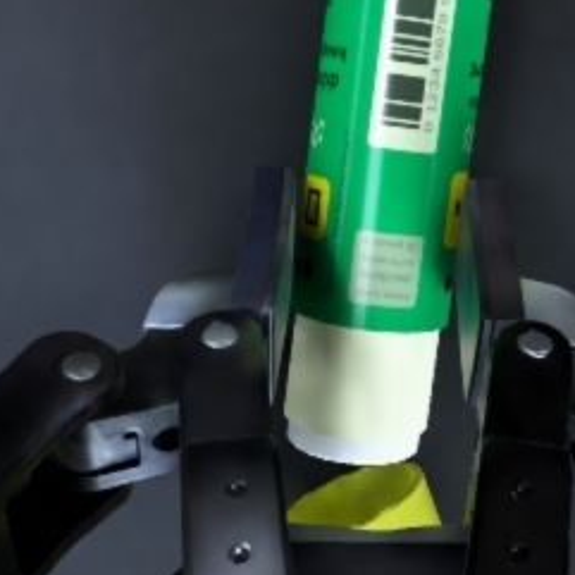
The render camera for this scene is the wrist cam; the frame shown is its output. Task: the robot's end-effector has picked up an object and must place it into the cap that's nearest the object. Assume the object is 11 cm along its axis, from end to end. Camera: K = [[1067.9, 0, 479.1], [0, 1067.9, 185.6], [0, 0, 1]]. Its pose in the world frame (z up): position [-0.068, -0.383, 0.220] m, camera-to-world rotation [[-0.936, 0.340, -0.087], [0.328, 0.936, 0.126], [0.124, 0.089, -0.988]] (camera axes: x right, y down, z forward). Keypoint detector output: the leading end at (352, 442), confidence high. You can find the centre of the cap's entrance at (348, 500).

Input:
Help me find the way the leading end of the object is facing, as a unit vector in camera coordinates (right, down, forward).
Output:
[-0.14, 0.99, 0.07]
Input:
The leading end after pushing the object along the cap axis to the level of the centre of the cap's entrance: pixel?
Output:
(373, 499)
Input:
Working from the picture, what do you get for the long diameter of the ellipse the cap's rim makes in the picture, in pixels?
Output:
146
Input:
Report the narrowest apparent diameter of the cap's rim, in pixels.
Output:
48
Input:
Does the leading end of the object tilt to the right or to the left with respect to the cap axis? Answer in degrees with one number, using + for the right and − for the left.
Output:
-27
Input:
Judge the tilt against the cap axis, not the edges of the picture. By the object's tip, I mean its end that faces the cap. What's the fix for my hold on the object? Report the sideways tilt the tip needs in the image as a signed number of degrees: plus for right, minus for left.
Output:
27°
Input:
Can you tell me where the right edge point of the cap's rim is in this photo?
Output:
(414, 471)
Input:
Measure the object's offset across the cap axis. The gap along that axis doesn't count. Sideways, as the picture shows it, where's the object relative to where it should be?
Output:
Too far right
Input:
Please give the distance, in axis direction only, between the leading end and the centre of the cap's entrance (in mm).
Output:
11.9
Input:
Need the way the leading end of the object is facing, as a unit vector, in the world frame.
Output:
[0.46, 0.89, 0.00]
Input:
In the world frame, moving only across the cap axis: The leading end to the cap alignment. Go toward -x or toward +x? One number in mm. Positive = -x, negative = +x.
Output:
-5.2
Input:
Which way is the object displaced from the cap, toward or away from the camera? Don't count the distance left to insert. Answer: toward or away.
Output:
toward
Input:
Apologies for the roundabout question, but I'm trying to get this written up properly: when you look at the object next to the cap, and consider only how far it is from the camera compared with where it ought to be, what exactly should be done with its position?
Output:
Move it farther from the camera
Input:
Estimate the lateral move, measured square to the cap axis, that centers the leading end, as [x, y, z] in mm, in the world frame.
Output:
[5.2, 0.0, -4.6]
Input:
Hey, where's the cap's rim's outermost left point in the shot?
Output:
(280, 529)
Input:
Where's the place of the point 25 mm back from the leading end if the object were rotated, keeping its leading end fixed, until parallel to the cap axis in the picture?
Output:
(306, 321)
